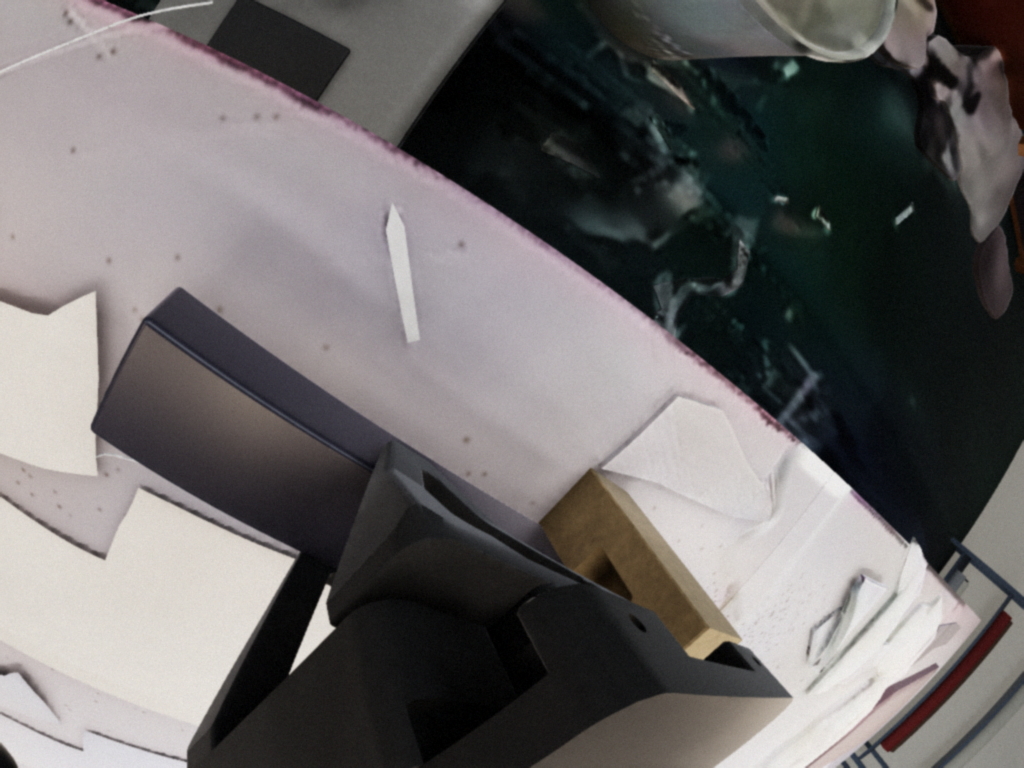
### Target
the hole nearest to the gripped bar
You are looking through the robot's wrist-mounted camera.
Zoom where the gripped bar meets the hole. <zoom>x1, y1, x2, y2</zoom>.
<zoom>130, 178, 720, 768</zoom>
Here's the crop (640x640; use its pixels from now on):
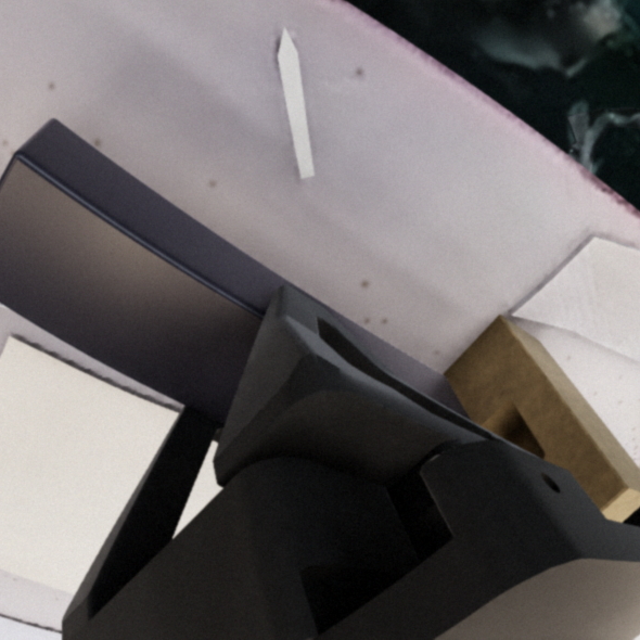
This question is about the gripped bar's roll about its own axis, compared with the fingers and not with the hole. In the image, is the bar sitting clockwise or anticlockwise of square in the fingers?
clockwise
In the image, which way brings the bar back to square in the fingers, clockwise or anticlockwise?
anticlockwise
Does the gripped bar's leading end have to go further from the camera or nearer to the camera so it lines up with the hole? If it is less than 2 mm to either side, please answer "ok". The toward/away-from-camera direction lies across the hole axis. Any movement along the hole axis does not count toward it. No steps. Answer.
Nearer
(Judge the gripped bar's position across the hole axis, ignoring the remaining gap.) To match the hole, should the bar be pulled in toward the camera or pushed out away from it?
Pulled in
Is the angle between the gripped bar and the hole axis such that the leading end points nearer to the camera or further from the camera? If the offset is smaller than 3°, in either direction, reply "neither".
Further
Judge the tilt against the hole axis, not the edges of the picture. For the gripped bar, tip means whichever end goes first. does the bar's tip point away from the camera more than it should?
yes
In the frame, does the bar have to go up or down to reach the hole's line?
It has to go down in the frame.
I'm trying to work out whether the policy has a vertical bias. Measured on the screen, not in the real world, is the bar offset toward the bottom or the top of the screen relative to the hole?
Top
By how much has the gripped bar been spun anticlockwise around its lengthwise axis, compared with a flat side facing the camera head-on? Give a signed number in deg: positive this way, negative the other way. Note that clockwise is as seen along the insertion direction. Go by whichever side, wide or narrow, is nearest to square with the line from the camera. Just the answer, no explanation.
-31
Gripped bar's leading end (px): (425, 433)
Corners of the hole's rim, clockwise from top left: (439, 464), (509, 397), (546, 455), (466, 525)
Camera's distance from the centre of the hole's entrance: 18.0 cm
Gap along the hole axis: 13 mm
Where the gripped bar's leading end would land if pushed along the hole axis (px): (452, 444)
